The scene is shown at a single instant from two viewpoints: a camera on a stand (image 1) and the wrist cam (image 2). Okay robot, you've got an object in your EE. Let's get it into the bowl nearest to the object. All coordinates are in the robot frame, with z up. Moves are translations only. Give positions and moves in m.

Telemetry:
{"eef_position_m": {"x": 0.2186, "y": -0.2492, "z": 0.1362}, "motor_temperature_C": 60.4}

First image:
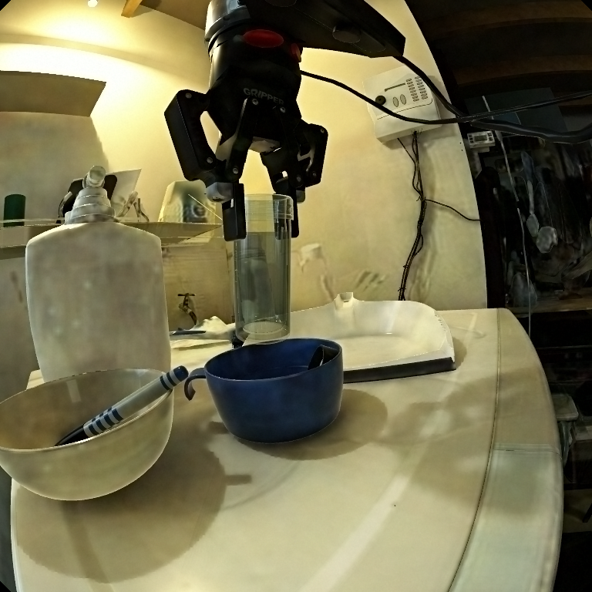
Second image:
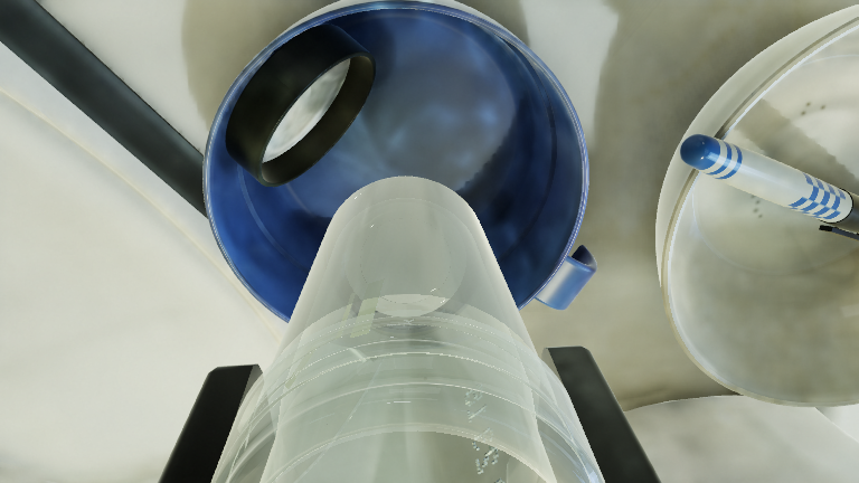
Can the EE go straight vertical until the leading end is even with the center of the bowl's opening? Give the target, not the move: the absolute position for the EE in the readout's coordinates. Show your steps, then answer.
Now at {"x": 0.2186, "y": -0.2492, "z": 0.1362}
Move by {"x": 0.0000, "y": 0.0000, "z": -0.0159}
x: 0.2186 + 0.0000 = 0.2186
y: -0.2492 + 0.0000 = -0.2492
z: 0.1362 - 0.0159 = 0.1203
So: {"x": 0.2186, "y": -0.2492, "z": 0.1203}
